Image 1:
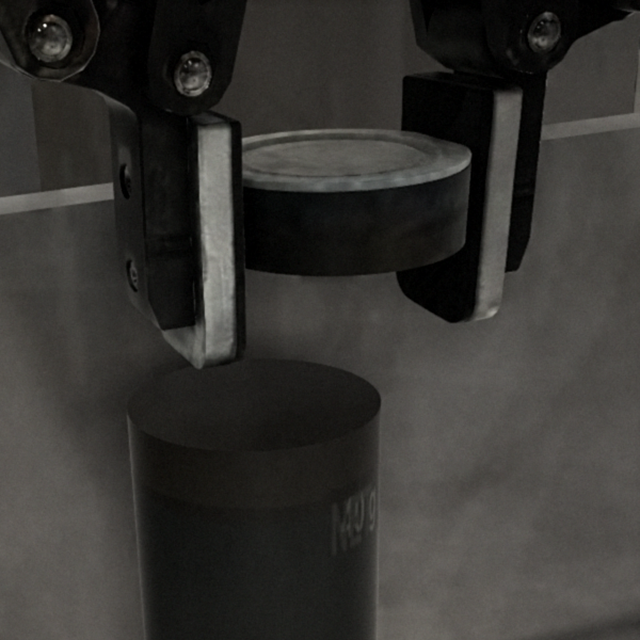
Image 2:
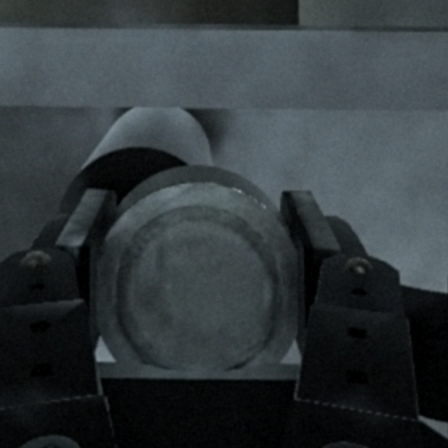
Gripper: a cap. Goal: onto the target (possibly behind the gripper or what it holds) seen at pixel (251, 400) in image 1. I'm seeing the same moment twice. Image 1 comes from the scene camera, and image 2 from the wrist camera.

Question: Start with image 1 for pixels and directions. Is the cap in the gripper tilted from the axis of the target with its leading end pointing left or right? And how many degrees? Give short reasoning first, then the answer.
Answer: Leading end at (328, 237)
10 mm back along its center line: (330, 172)
If it were straight, that would be at (328, 172)
The difference has a component of 1.7 px right
At about 6.74 px/mm, that's 1.7 / 6.74 = 0.3 mm
Its back end leans asin(0.3 / 10) = 2° that way, so its leading end points left
So: left, 2°
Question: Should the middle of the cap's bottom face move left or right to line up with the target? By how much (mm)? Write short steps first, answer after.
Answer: Leading end at (328, 237), target at (251, 400)
Gap along the axis ≈ 24.2 mm
Pushed straight on, it lands at (329, 383)
Its miss has a component of 77.4 px right
Scale that way ≈ 6.28 px/mm
Offset = 77.4 / 6.28 = 12.3 mm
So: left, 12.3 mm
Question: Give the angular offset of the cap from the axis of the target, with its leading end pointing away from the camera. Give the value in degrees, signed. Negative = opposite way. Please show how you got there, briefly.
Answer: Leading end at (328, 237)
10 mm back along its center line: (330, 172)
If it were straight, that would be at (328, 172)
The difference has a component of 0.5 px towards the camera
At about 1.17 px/mm, that's 0.5 / 1.17 = 0.4 mm
Its back end leans asin(0.4 / 10) = 2° that way, so its leading end points away from the camera
So: +2
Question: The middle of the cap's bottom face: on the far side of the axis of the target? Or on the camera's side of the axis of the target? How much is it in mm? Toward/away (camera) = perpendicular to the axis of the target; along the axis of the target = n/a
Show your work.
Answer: Image 1: leading end at (328, 237), target at (251, 400)
Image 2: leading end at (197, 263), target at (137, 230)
Let g be the gap along the axis, d the offset away from image 1's camera, and s the offset to the right in image 1
s ≈ 12.3 mm
In image 1 it looks 25.0 mm out along the axis: 0.93 g + 0.37 d - 0.01 s = 25.0
In image 2 it looks 3.1 mm out along the axis: 0.3 g - 0.93 d + 0.2 s = 3.1
Solving: g = 24.2 mm, d = 7.1 mm
So: far side, 7.1 mm
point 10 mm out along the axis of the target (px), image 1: (250, 340)
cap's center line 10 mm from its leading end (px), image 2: (197, 285)
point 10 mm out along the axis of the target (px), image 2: (134, 244)
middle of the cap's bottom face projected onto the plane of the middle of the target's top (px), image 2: (196, 227)
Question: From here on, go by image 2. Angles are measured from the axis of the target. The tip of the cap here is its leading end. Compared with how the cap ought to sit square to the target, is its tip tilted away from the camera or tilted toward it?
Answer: Toward it
